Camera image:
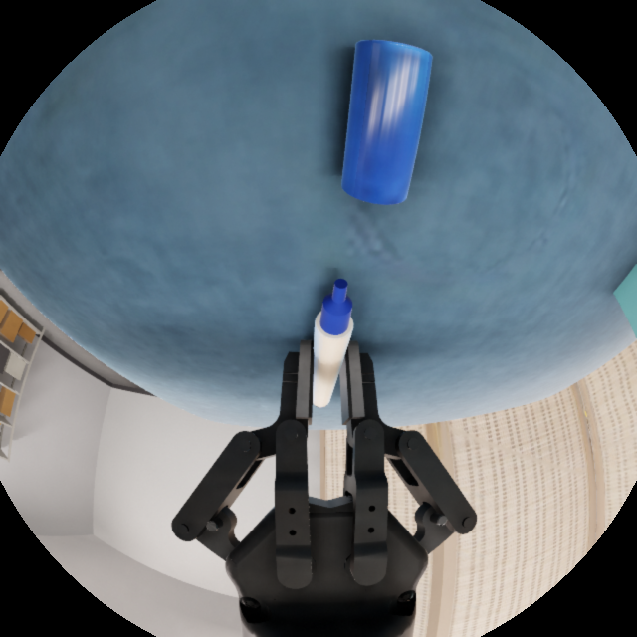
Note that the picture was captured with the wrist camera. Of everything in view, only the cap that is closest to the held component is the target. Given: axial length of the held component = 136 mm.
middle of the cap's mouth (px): (374, 188)
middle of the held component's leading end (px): (341, 283)
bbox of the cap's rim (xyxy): [343, 176, 404, 203]
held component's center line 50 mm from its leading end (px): (328, 354)
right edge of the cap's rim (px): (404, 194)
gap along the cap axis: 31.9 mm
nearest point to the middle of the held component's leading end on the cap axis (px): (355, 285)
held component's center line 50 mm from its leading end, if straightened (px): (330, 355)
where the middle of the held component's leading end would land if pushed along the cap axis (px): (353, 185)

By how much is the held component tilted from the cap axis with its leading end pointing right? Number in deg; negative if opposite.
1.2
